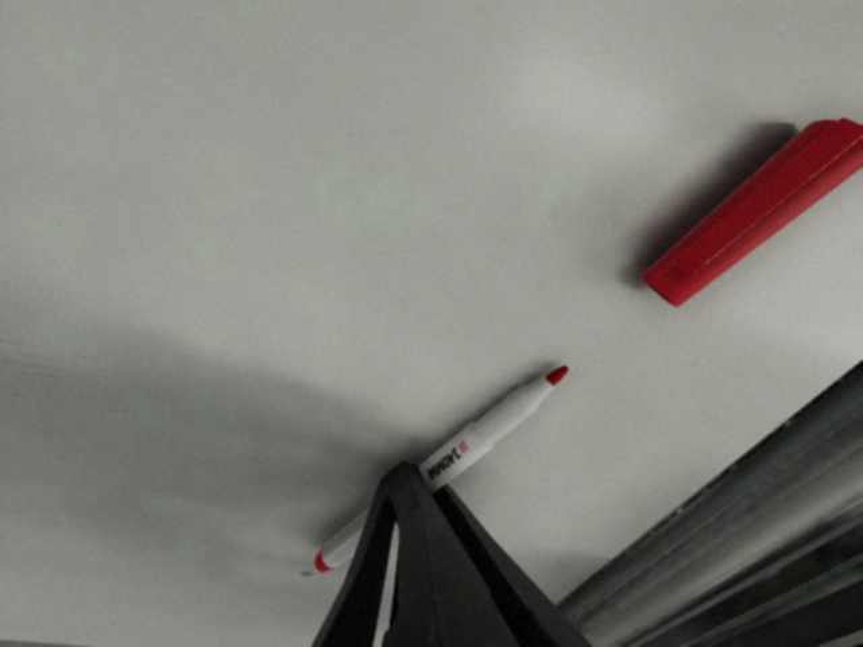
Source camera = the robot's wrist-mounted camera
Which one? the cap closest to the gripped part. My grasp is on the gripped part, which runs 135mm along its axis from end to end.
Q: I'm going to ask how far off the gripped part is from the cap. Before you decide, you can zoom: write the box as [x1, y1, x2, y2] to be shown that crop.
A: [390, 230, 680, 520]
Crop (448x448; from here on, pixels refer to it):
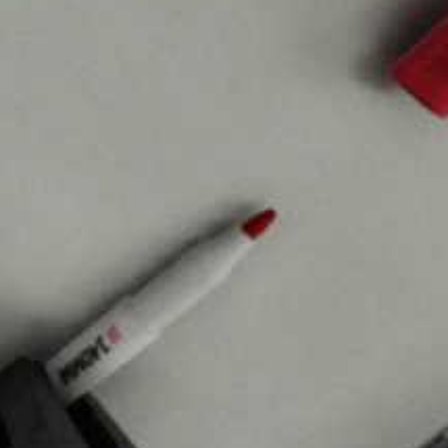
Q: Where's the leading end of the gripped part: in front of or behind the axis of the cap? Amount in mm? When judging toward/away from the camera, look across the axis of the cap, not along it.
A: Unclear from this view: somewhere between 6 mm in front and 18 mm behind. I'd look again from closer, or from another side.
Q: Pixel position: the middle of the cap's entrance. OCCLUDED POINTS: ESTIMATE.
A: [414, 95]
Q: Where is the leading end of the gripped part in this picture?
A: [275, 210]
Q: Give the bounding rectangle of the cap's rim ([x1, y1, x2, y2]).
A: [389, 75, 439, 116]
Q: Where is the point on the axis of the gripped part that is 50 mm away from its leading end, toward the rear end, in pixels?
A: [97, 352]
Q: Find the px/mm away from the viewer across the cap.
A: 0.4
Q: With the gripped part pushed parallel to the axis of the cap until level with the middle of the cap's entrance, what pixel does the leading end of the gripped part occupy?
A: [412, 96]
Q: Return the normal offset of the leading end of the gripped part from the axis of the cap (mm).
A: 4 mm
